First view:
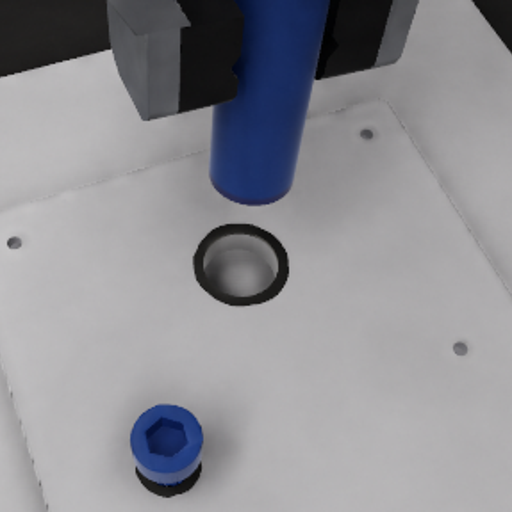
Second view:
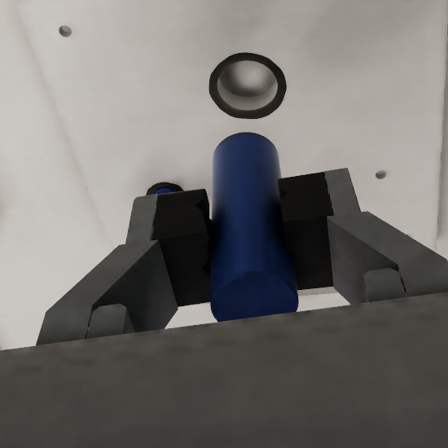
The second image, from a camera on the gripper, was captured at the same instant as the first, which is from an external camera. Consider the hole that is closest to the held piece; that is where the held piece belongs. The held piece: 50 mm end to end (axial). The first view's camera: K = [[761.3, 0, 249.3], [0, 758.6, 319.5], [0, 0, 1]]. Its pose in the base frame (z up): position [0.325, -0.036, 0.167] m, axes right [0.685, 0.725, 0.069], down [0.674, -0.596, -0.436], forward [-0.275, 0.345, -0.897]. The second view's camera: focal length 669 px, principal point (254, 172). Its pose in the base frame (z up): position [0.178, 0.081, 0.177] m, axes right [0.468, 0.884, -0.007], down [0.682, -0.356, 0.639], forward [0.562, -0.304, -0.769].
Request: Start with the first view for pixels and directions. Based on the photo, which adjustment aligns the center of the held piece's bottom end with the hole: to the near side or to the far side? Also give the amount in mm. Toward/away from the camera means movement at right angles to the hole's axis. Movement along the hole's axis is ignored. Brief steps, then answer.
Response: The first view: leading end at (251, 175), hole at (240, 263)
The second view: leading end at (245, 159), hole at (247, 87)
Let g be the gap along the axis, d the offset away from the first view's camera, and s the offset to the right in the first view
s ≈ 0.0 mm
In the first view it looks 16.9 mm out along the axis: 0.5 g + 0.86 d = 16.9
In the second view it looks 17.6 mm out along the axis: 0.54 g - 0.8 d + 0.28 s = 17.6
Solving: g = 33.2 mm, d = 0.4 mm
Answer: Near side, 0.4 mm
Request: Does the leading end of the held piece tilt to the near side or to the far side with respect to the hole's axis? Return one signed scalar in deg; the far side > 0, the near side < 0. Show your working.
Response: Leading end at (251, 175)
30 mm back along its center line: (268, 42)
If it were straight, that would be at (265, 57)
The difference has a component of 16.0 px to the far side
At about 4.76 px/mm, that's 16.0 / 4.76 = 3.4 mm
Its back end leans asin(3.4 / 30) = 7° that way, so its leading end points to the near side
Answer: -7
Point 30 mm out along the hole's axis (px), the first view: (250, 185)
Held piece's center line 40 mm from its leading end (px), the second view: (252, 270)
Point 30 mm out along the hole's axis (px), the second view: (245, 152)
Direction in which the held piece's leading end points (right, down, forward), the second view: [-0.04, -0.56, 0.83]
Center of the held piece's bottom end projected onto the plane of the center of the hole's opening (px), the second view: (247, 86)
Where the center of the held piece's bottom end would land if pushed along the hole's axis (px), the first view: (241, 262)
